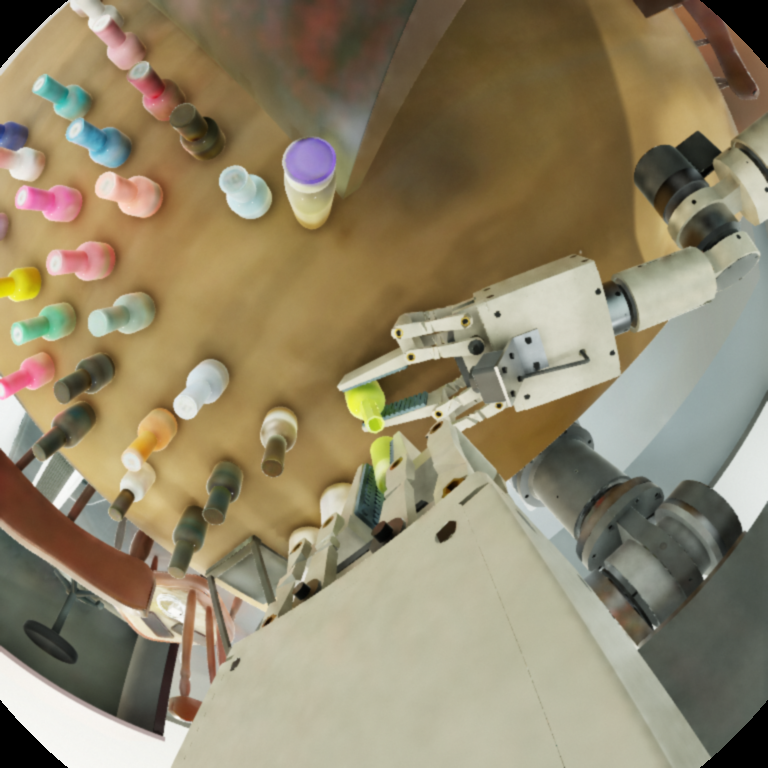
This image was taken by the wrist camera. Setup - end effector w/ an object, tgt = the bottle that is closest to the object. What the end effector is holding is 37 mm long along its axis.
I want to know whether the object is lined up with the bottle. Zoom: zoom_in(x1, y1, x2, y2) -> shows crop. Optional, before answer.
zoom_in(320, 400, 420, 500)
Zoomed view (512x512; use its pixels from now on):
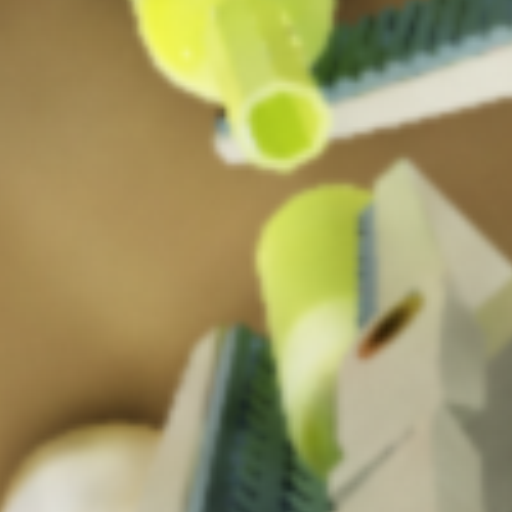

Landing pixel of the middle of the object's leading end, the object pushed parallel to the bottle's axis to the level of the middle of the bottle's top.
[282, 124]

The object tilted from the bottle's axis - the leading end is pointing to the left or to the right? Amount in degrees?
right, 2°

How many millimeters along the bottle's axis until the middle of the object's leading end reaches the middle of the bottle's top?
33.3 mm

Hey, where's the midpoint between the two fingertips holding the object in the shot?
[365, 332]

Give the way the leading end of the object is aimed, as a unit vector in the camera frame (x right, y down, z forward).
[-0.12, -0.26, 0.96]

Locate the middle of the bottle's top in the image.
[283, 126]

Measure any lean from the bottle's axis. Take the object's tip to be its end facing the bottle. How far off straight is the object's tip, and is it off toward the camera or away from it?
5°, away from the camera

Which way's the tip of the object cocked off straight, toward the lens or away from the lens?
Away

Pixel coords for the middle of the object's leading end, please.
[332, 251]

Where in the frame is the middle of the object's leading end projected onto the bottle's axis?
[332, 253]
